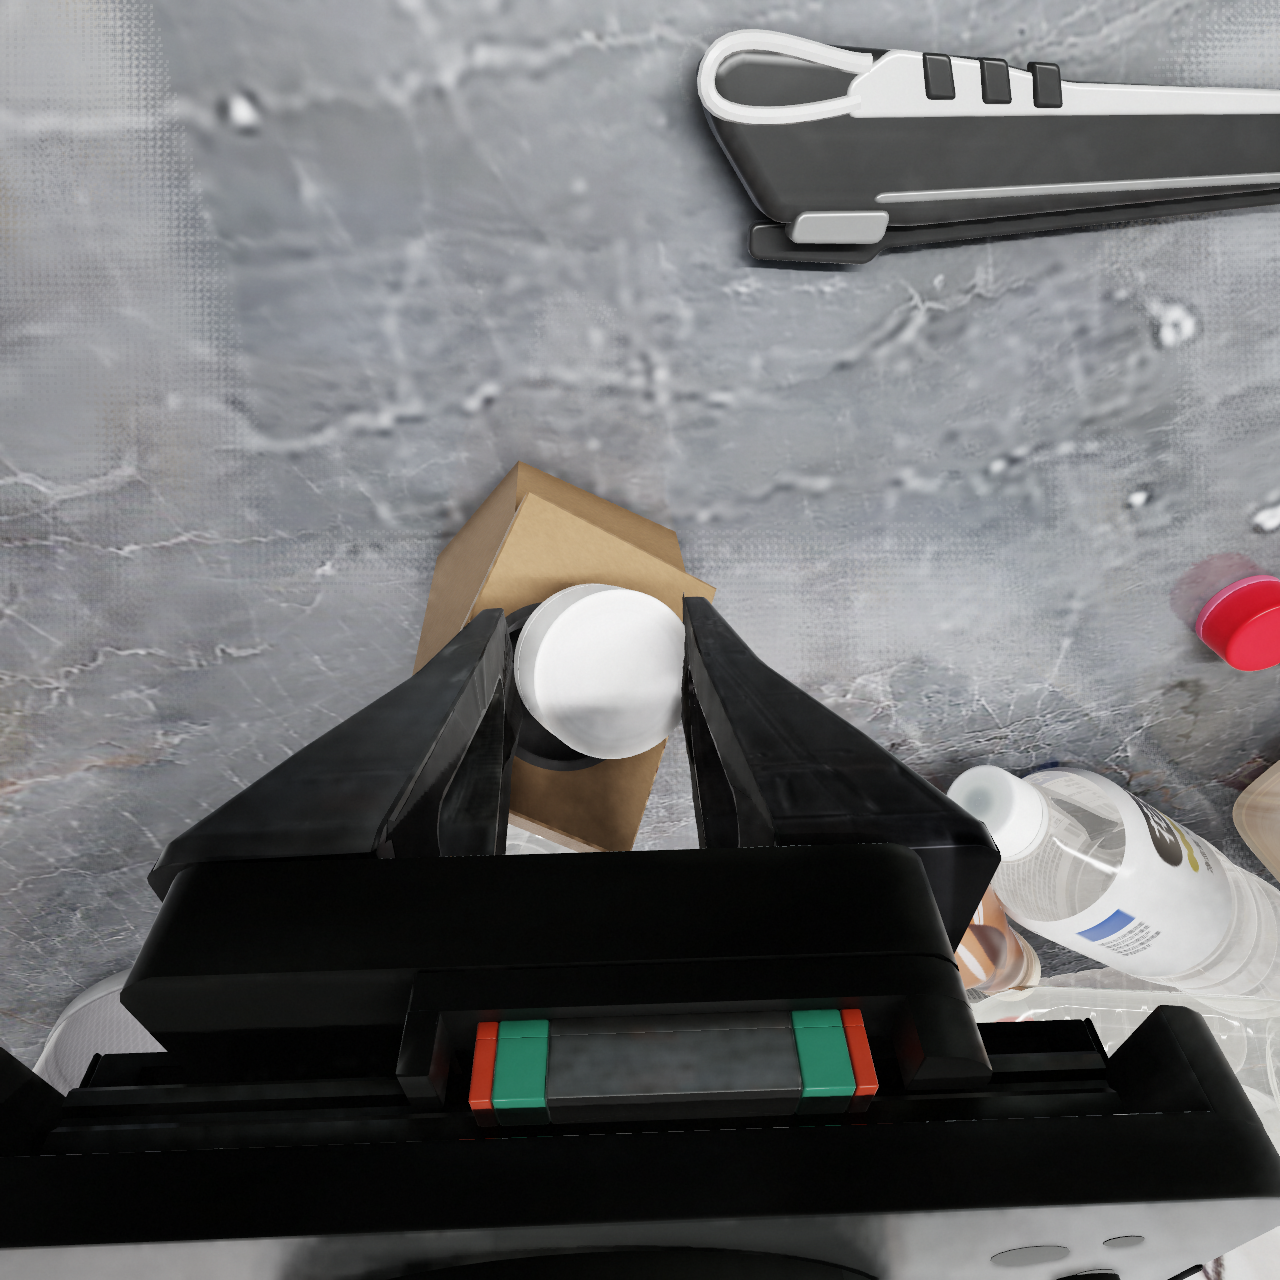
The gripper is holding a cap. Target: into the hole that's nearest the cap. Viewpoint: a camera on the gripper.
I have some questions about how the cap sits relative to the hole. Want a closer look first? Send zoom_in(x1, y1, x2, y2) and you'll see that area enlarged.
zoom_in(420, 510, 750, 840)
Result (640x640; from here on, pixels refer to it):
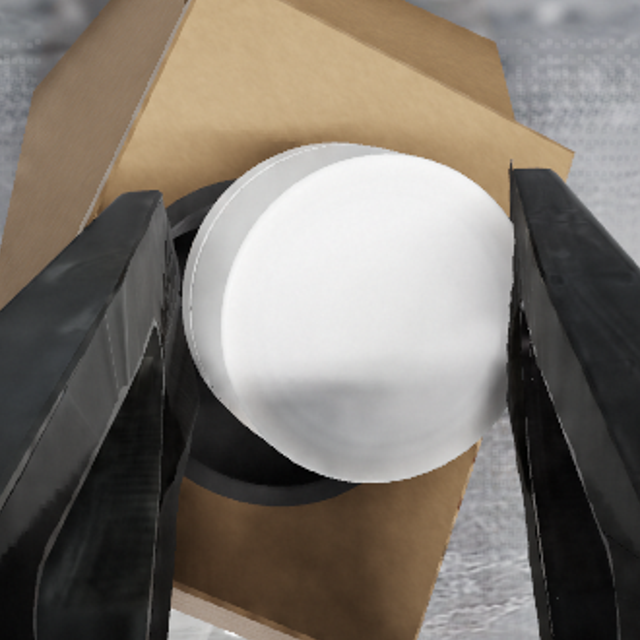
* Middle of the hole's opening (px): [275, 336]
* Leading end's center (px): [333, 295]
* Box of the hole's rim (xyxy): [127, 195, 414, 485]
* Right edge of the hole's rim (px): [414, 350]
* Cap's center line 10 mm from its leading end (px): [363, 309]
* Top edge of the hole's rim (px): [280, 196]
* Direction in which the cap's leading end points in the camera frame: [-0.34, -0.11, 0.93]
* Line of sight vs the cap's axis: 18°
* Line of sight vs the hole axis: 22°
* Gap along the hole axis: 19 mm
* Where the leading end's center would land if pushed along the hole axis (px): [277, 340]

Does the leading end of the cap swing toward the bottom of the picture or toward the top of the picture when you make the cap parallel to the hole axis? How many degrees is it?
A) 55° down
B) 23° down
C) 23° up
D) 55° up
B

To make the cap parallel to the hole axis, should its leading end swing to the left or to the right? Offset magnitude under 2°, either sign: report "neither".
neither
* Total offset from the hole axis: 0 mm
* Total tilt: 23°
